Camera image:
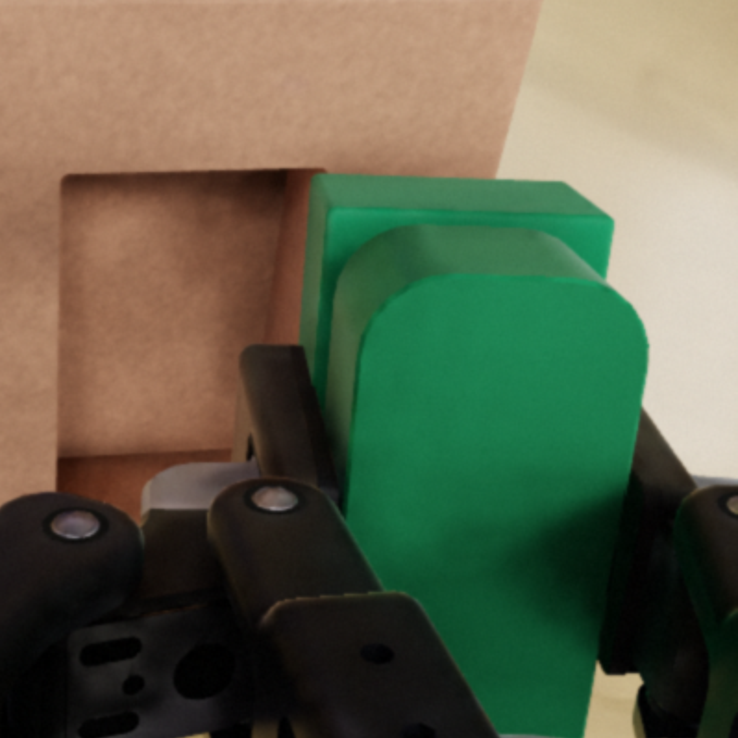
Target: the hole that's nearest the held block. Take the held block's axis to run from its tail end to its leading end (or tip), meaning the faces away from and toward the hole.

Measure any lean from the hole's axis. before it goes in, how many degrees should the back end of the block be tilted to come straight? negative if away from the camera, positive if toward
-23°
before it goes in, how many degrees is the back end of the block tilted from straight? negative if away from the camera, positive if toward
+23°
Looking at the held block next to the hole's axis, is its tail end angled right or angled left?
left
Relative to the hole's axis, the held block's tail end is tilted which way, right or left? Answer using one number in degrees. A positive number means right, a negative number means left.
-2
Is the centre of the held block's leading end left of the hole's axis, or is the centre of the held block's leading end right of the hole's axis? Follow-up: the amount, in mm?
27.9 mm right
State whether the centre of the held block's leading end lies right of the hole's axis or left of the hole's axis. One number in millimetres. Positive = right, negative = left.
27.9
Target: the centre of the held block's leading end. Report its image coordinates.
(413, 420)
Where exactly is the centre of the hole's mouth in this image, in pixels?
(177, 371)
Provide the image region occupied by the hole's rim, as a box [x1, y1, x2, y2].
[55, 167, 328, 537]
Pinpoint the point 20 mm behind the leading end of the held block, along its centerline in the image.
(442, 484)
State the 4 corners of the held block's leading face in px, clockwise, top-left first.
(310, 172), (570, 181), (504, 638), (277, 630)
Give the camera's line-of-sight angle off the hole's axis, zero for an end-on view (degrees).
42
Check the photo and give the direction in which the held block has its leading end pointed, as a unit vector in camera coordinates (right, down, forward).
[0.02, -0.36, 0.93]
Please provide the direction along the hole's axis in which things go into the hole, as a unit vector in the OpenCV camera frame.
[-0.13, -0.68, 0.72]
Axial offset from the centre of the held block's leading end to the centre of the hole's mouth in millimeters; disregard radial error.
18.4 mm
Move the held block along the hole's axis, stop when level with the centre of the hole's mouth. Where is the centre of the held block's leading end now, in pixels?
(377, 329)
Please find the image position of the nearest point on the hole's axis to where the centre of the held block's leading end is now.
(198, 465)
